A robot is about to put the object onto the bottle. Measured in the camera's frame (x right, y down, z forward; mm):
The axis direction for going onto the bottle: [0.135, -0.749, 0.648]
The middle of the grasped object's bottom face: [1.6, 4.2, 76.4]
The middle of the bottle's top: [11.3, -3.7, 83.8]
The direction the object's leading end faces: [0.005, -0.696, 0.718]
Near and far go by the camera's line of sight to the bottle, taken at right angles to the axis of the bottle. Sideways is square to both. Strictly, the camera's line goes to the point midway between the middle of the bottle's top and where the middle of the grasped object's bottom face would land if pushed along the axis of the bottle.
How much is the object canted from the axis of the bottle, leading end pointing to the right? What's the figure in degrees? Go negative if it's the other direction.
-7.4
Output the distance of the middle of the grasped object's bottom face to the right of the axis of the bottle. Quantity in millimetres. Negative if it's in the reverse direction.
-8.2
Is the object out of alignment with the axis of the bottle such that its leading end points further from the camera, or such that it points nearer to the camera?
Further
